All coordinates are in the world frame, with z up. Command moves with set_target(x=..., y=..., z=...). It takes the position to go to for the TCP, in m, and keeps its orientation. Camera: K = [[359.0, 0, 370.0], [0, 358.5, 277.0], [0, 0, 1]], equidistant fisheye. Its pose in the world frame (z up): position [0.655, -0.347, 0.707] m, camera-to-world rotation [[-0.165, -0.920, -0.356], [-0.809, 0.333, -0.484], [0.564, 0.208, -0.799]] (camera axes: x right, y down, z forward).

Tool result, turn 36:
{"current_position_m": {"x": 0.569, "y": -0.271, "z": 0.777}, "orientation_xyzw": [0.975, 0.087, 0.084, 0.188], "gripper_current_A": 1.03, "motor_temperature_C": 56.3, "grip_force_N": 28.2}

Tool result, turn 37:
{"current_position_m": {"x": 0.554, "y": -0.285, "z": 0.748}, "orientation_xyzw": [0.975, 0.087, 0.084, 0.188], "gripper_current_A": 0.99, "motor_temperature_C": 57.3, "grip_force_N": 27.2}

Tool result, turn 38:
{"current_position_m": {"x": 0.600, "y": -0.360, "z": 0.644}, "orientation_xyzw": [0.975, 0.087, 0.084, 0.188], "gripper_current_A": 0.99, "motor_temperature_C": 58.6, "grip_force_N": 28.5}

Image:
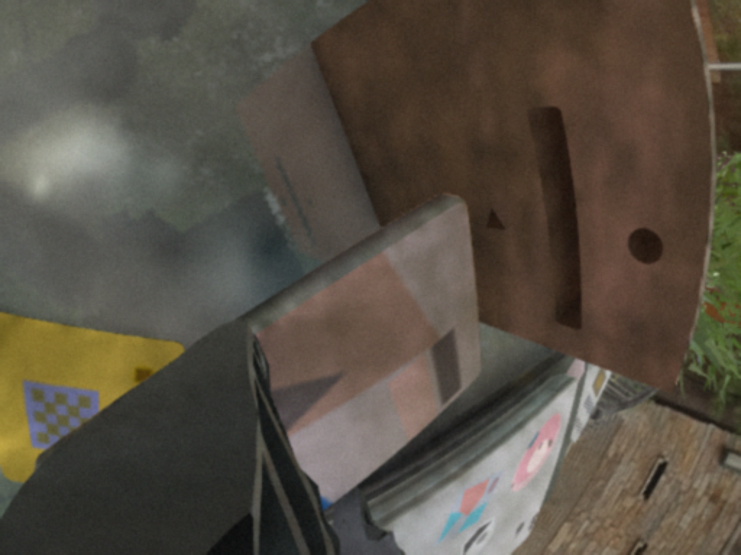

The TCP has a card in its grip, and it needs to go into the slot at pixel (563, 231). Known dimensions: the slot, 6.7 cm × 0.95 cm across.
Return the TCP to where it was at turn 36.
set_target(x=0.569, y=-0.271, z=0.777)
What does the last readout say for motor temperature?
58.6 C
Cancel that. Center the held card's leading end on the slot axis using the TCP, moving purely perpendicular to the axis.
set_target(x=0.611, y=-0.358, z=0.663)
